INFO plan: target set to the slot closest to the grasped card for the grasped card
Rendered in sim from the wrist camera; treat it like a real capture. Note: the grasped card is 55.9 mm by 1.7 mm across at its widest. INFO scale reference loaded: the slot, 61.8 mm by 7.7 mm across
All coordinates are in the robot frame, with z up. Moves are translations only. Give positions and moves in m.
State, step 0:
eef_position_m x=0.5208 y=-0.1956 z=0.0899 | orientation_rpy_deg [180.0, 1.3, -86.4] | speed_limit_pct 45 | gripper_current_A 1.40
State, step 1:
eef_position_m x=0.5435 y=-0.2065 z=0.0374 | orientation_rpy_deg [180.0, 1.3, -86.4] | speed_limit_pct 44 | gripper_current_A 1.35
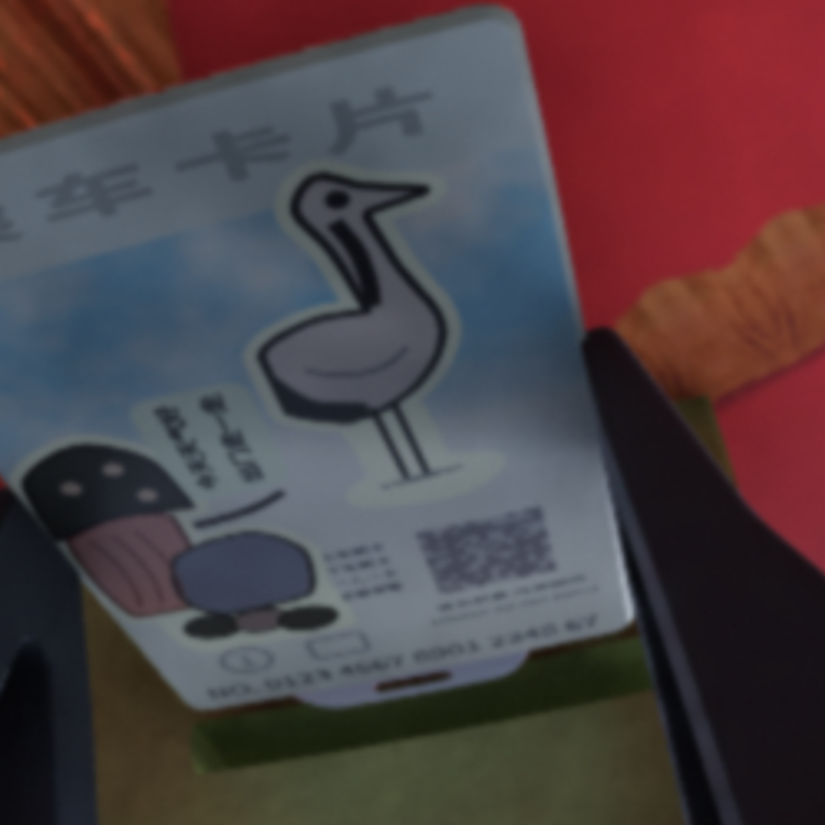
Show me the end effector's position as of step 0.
x=0.5208 y=-0.1956 z=0.0899
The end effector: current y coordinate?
-0.2065
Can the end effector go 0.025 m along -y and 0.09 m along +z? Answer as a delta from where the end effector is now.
x=0.0000 y=-0.0250 z=0.0900
